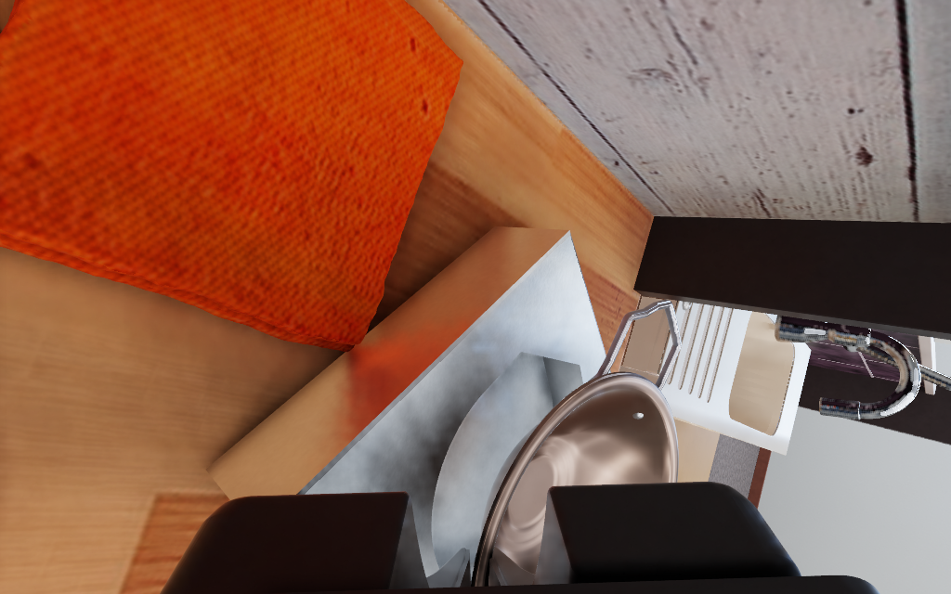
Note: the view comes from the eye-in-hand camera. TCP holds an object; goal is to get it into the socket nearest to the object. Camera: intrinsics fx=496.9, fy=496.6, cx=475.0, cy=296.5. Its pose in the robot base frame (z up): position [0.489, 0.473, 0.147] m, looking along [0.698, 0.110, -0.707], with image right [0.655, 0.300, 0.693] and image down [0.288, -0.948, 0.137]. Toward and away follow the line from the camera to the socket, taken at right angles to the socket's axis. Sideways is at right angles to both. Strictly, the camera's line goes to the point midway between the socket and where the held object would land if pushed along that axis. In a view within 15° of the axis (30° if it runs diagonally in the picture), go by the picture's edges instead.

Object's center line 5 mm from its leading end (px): (539, 497)

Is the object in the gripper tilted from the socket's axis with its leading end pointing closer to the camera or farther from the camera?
Farther

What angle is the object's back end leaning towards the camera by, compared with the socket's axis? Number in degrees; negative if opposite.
3.7
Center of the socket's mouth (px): (522, 474)
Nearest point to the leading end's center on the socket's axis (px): (529, 477)

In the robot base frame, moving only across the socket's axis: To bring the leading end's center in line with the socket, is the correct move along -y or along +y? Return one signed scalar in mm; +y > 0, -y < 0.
5.0

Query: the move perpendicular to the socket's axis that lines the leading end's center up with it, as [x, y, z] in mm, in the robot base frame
[-2.5, 5.0, 0.0]

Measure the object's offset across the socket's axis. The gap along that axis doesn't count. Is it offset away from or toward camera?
Away

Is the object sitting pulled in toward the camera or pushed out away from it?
Pushed out away from the camera, 3.6 mm.
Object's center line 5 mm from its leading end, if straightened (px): (540, 497)

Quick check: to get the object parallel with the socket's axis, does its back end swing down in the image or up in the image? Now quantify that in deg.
Up, 1.4 deg

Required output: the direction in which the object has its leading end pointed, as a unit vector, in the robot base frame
[0.07, 0.01, -1.00]
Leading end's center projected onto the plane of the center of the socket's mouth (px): (522, 487)
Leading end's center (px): (529, 491)

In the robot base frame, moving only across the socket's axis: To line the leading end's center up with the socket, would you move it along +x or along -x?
-x
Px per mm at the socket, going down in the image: 2.8
